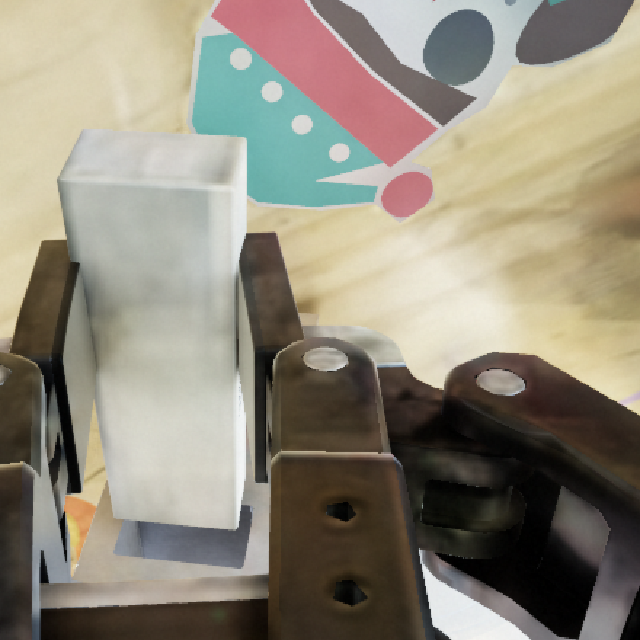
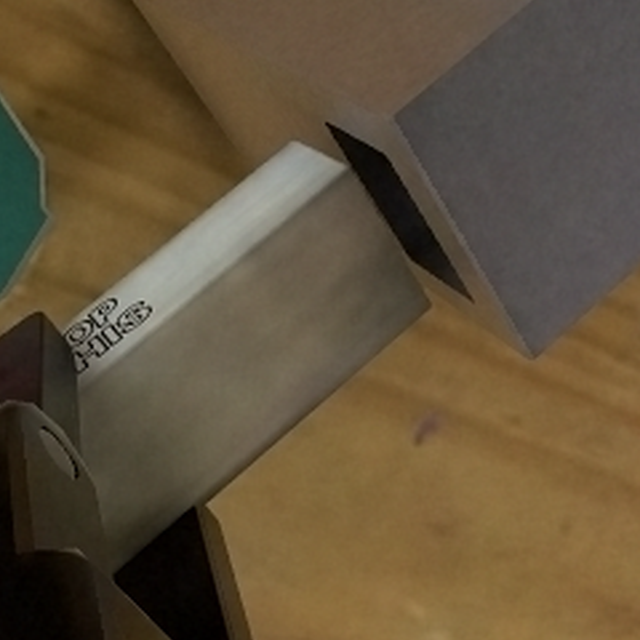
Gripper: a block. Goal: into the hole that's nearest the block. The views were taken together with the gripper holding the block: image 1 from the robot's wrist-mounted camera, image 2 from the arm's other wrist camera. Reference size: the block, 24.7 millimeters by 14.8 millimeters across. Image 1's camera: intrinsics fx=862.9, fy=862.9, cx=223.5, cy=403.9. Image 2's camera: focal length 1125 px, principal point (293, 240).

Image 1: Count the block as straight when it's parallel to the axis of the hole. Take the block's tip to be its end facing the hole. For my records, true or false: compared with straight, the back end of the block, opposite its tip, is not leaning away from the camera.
True
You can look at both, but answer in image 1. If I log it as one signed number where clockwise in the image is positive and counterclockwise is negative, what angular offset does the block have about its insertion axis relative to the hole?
-1.6°
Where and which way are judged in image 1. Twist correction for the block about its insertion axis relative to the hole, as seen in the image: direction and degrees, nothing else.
clockwise 1.6°
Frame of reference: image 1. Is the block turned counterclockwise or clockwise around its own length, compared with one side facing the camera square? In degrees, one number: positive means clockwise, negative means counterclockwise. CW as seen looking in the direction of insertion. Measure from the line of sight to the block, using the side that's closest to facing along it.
13.1
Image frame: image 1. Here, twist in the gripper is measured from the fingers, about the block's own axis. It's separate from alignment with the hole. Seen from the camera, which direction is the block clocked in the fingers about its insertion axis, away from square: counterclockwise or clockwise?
clockwise
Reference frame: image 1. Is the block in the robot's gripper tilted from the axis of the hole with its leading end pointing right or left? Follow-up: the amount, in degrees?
left, 0.9°
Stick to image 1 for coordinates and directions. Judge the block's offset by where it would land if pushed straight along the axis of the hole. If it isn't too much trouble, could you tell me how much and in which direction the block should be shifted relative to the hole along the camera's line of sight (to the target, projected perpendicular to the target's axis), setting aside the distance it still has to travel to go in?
6 mm toward the camera
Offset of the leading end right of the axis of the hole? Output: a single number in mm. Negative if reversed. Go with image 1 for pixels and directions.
0
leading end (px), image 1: (181, 496)
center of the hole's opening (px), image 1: (185, 529)
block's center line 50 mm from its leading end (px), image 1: (165, 299)
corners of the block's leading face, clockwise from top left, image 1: (128, 463), (245, 474), (237, 532), (113, 519)
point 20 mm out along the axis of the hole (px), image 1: (178, 460)
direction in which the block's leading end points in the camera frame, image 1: [0.01, 0.71, 0.71]
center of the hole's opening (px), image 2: (399, 212)
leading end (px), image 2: (364, 222)
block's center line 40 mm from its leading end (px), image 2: (123, 425)
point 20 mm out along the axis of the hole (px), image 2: (277, 315)
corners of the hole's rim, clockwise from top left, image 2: (322, 119), (385, 154), (476, 304), (410, 259)
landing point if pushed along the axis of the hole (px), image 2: (382, 207)
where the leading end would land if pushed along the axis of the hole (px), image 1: (182, 506)
